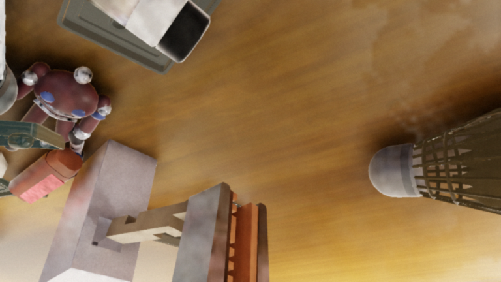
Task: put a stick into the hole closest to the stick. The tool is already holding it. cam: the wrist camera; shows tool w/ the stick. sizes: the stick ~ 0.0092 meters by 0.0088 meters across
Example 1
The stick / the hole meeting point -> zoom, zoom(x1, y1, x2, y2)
zoom(70, 182, 170, 282)
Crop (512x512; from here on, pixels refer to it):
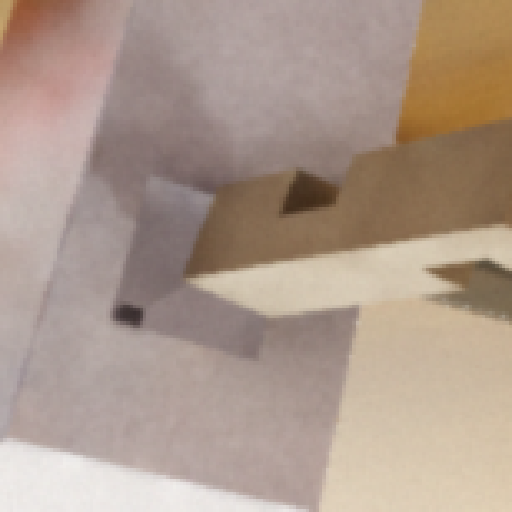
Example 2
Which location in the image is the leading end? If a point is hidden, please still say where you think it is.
(243, 251)
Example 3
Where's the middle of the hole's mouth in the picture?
(203, 267)
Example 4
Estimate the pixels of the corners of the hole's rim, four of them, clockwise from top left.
(149, 174), (290, 220), (257, 361), (109, 319)
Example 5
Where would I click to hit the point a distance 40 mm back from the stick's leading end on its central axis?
(490, 206)
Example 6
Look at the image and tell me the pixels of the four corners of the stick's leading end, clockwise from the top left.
(218, 186), (304, 224), (269, 316), (180, 279)
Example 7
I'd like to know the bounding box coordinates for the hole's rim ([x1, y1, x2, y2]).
[109, 174, 290, 361]
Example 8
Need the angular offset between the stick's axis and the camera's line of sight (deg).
27°
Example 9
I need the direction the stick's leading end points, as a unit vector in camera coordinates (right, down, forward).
[-0.71, 0.24, 0.66]
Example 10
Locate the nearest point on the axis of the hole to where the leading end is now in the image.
(213, 261)
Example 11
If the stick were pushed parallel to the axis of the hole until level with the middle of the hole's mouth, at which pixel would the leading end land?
(233, 257)
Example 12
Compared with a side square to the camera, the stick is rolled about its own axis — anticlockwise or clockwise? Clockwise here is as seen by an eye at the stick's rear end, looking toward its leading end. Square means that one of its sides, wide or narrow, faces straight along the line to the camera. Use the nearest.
clockwise
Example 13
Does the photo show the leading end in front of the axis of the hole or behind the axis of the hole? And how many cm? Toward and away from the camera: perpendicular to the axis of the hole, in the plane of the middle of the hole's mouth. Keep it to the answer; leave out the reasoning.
behind, 0.29 cm
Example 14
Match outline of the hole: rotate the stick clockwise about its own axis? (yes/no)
no
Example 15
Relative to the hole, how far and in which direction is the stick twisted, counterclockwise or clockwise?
It's twisted 4° clockwise.
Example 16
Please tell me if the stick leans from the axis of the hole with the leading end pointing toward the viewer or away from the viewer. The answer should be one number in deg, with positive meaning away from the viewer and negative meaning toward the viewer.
4
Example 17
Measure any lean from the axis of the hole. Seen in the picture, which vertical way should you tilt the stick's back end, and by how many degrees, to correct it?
Up, 10°
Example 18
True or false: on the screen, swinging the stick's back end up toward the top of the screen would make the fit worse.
False
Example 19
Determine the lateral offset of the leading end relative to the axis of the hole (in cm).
0.30 cm
